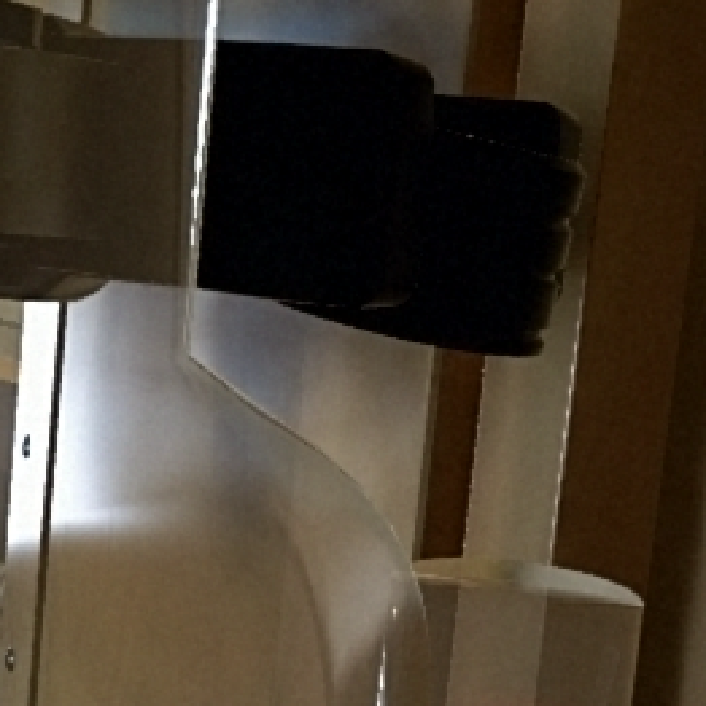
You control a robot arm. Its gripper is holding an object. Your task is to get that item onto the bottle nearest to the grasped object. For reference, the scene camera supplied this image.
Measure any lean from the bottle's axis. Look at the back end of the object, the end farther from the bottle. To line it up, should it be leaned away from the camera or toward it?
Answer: Away
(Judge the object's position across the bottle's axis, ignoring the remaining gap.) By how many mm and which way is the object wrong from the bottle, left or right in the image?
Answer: 14.7 mm left
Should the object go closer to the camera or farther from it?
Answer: Closer
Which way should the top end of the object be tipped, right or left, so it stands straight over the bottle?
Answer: It should be tipped left.
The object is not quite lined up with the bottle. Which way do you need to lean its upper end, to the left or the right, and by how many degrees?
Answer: To the left, 7.0°
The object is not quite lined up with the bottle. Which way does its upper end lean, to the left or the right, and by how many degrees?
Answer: To the right, 7.0°
